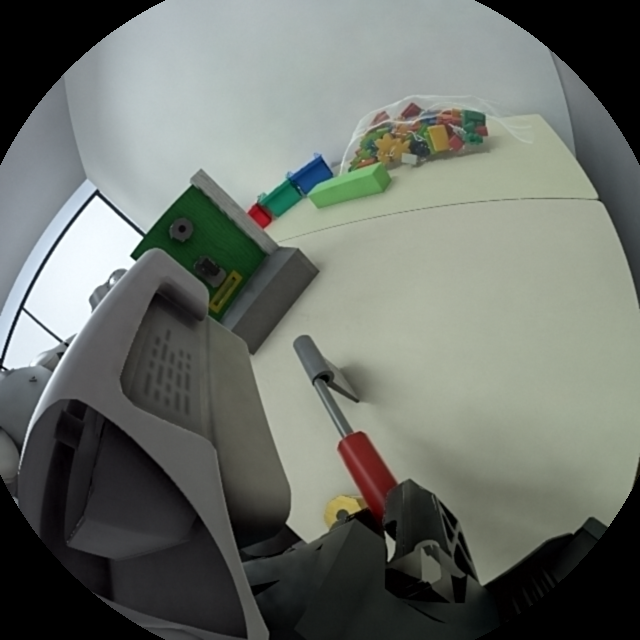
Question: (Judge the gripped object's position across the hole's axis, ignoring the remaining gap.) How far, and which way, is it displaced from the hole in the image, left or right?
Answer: 3.9 mm left
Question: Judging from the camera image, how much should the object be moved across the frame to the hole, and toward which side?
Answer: 3.9 mm toward the right
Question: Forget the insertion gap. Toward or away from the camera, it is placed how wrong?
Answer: Too much toward the camera
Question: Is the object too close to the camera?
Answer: Yes.
